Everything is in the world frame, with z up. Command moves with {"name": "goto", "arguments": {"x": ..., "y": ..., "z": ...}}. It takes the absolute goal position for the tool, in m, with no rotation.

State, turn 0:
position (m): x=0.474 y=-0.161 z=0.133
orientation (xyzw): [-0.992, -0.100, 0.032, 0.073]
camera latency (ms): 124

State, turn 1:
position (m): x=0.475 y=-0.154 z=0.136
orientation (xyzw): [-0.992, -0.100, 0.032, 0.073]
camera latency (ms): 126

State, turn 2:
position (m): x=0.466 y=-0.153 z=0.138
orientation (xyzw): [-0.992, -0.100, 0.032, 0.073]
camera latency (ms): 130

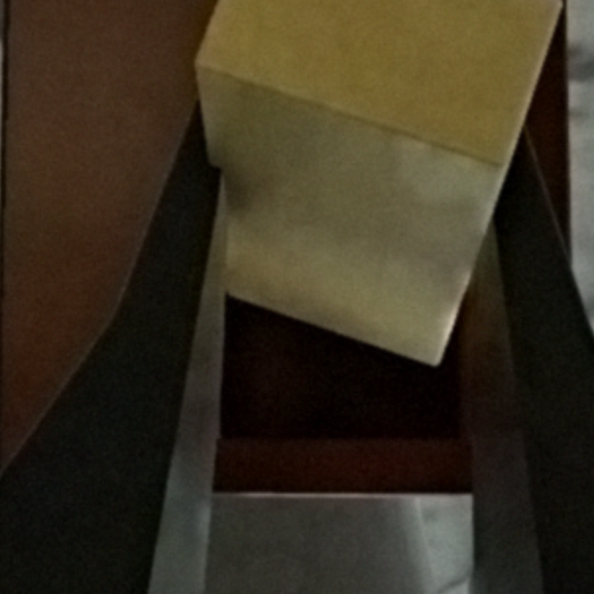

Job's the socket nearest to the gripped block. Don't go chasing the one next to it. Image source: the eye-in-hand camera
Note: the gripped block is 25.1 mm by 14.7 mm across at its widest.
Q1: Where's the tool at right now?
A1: x=0.466 y=-0.153 z=0.138
